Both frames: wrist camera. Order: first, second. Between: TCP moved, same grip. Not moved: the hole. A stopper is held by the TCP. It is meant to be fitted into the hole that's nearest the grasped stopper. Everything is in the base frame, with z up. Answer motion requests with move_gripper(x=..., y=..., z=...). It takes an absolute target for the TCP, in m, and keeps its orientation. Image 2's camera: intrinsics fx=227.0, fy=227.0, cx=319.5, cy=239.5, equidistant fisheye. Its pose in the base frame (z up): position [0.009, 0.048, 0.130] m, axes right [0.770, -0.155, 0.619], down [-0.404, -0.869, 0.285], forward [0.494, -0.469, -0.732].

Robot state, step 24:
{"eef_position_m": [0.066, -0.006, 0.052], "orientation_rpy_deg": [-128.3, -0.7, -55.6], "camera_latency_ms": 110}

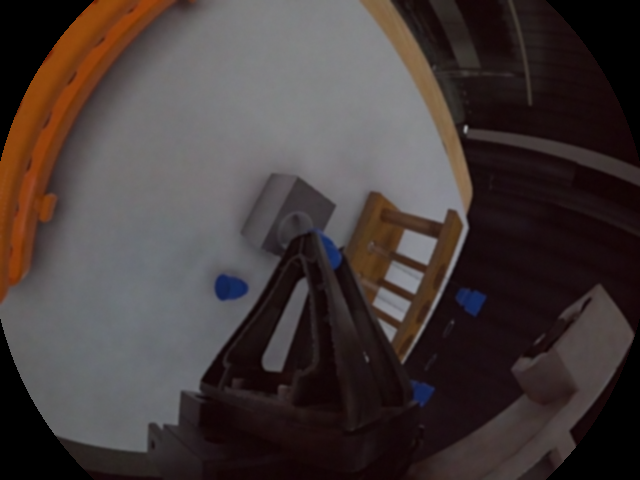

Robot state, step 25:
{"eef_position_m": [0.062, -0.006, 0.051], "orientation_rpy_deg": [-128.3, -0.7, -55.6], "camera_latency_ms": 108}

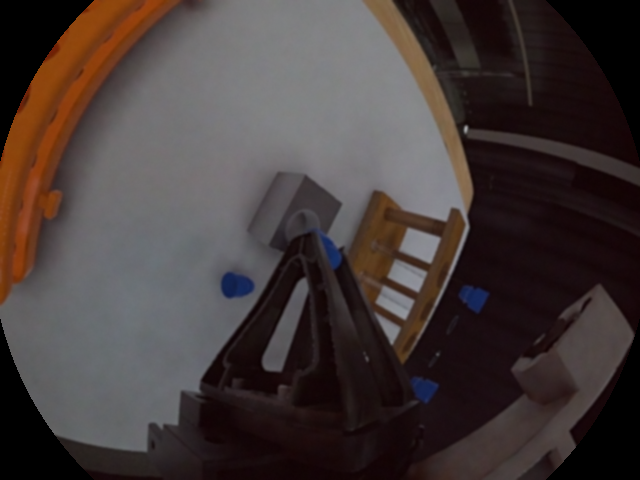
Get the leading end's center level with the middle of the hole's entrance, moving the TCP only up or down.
move_gripper(x=0.062, y=-0.006, z=0.037)
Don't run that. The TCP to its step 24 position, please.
move_gripper(x=0.066, y=-0.006, z=0.052)
